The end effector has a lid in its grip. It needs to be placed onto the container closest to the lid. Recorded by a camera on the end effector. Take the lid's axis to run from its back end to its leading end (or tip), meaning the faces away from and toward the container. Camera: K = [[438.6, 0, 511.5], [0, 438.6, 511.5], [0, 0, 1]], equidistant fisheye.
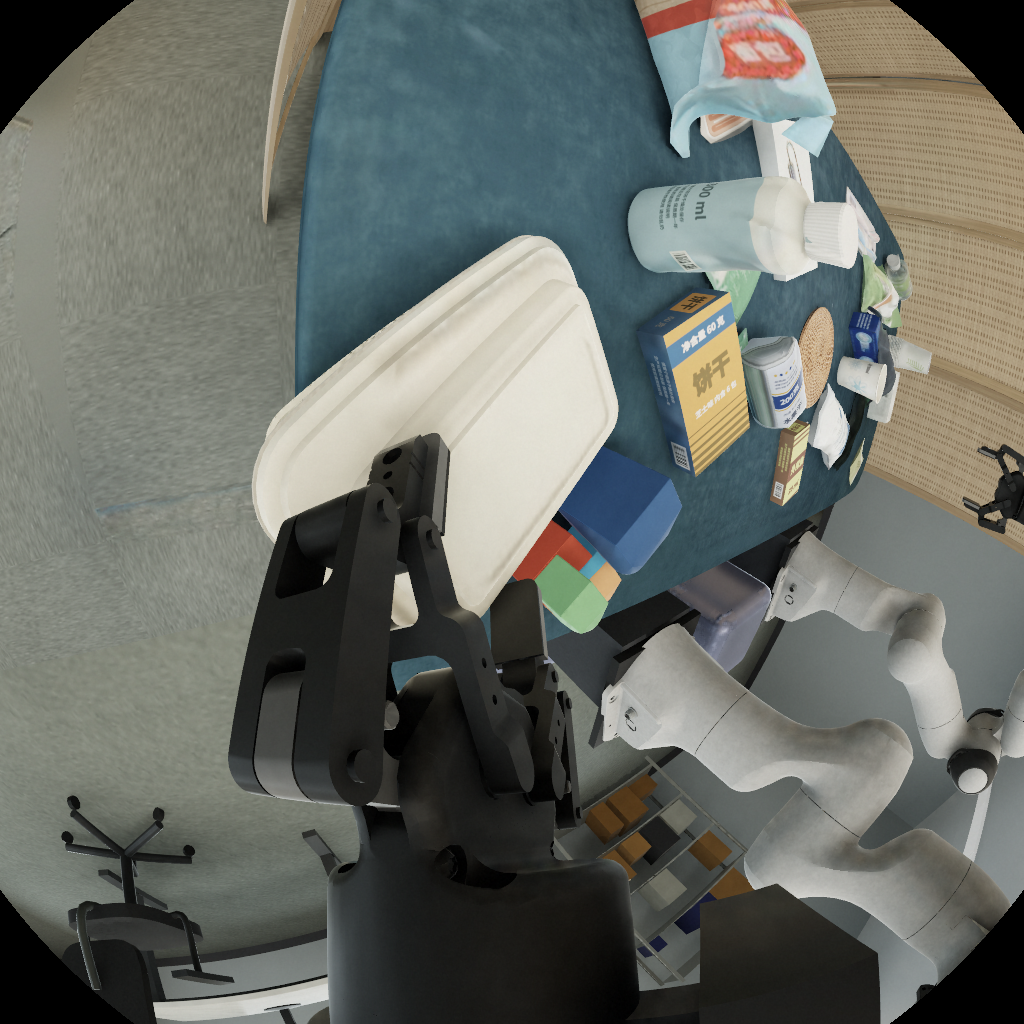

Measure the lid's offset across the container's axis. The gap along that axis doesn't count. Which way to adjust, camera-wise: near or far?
Far.

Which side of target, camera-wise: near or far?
Near.

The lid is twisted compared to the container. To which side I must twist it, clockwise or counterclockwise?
Counterclockwise

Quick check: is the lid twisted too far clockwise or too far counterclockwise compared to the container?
clockwise

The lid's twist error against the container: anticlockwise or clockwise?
The twist error is clockwise.

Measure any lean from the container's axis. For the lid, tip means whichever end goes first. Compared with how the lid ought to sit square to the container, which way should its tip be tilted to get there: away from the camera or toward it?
Away from the camera

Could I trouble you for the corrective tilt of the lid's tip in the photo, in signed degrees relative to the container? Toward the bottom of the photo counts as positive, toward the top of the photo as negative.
-15°

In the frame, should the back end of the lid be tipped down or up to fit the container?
down

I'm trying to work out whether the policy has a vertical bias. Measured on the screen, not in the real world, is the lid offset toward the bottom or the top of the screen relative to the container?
Bottom
